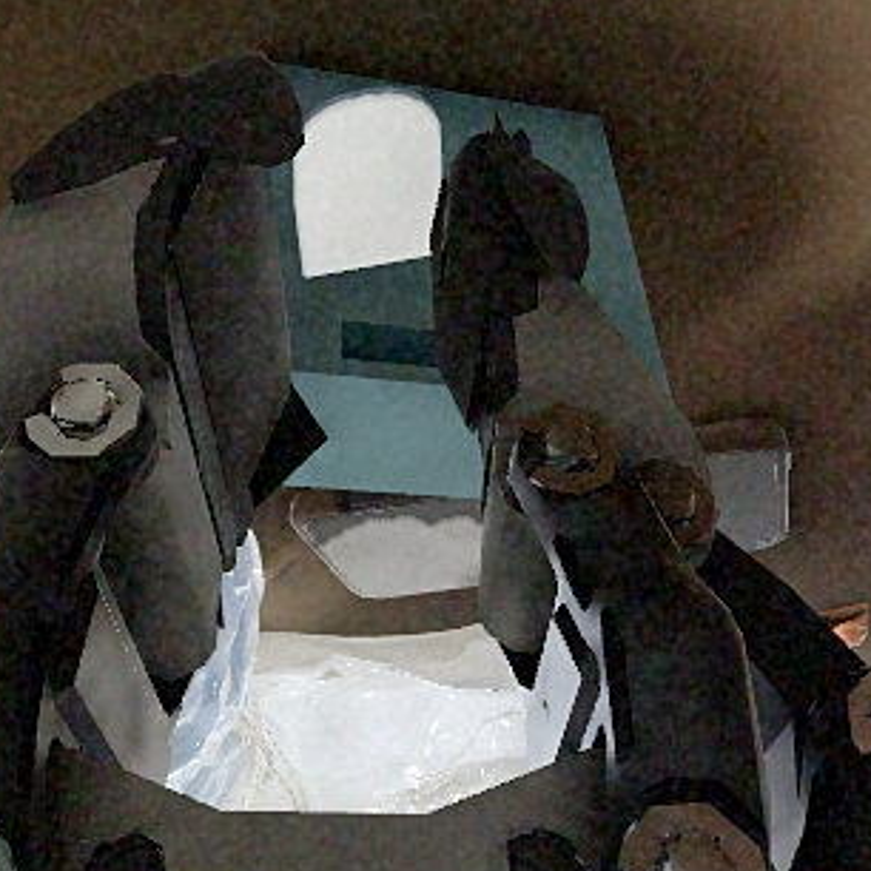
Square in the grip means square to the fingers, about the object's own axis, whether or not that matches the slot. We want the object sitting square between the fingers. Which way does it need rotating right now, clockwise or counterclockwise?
It needs rotating clockwise, by 12°.
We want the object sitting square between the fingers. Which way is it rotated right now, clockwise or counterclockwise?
Right now it's rotated counterclockwise, by 12°.
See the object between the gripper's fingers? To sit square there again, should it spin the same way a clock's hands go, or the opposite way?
It should spin the same way as a clock's hands, by 12°.
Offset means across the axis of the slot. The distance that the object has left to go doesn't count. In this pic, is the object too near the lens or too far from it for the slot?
Too near
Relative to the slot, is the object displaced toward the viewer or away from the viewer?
Toward the viewer
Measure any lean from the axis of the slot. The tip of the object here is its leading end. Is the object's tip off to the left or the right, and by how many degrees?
The right, 10°
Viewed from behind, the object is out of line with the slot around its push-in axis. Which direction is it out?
Counterclockwise
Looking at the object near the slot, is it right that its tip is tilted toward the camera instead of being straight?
No
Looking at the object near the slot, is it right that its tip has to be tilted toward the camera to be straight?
Yes
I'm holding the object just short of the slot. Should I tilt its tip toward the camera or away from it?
Toward the camera.
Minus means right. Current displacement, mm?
11.3 mm
